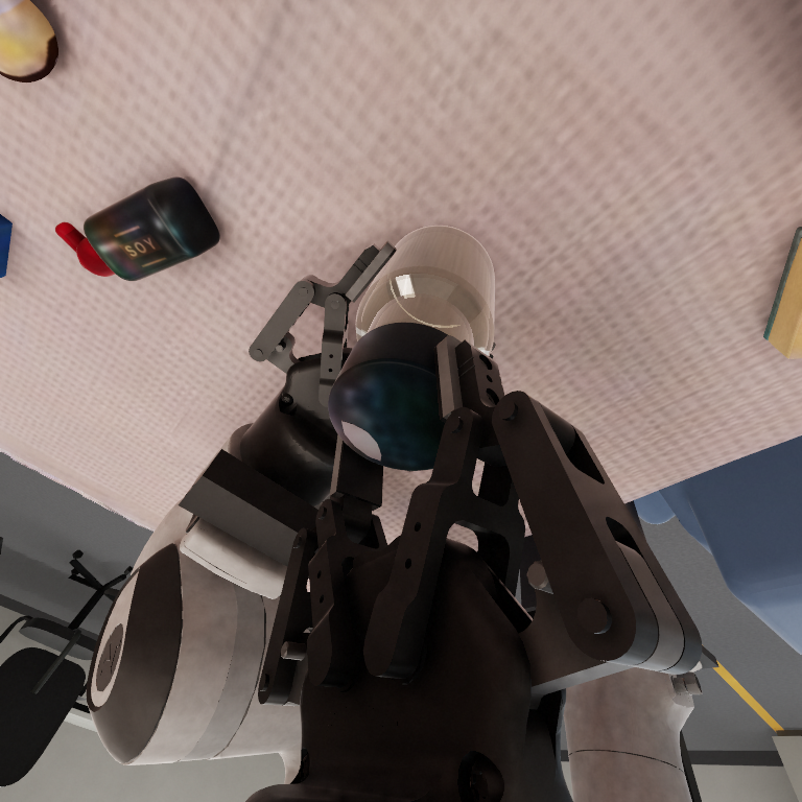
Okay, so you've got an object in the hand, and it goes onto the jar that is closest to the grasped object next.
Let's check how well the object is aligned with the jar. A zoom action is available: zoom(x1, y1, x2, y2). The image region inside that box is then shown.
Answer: zoom(330, 250, 540, 460)
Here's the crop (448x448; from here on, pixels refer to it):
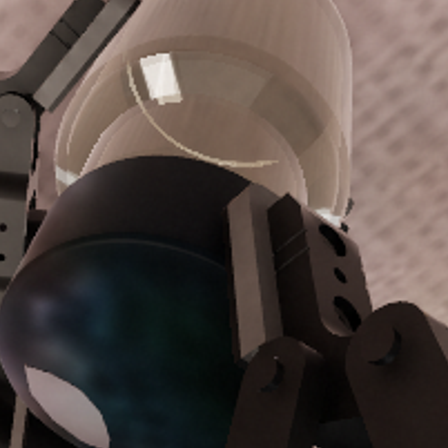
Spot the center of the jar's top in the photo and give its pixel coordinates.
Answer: (176, 259)
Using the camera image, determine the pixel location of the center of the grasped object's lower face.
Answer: (172, 280)
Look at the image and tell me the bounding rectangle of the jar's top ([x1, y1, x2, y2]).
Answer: [56, 148, 301, 353]
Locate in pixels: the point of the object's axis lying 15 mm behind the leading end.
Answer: (159, 325)
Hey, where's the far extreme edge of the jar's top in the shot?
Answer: (151, 348)
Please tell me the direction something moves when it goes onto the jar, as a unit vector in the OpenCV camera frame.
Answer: [0.19, -0.62, 0.76]
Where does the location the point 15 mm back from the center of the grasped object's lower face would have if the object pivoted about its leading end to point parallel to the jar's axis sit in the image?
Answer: (160, 324)
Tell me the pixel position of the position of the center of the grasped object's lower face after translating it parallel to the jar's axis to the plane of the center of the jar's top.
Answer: (180, 251)
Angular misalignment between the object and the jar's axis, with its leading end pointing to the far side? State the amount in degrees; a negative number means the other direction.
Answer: -1
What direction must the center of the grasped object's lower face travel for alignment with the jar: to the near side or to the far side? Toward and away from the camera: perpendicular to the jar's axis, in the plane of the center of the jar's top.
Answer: far side
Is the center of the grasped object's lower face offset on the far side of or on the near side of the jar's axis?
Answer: near side
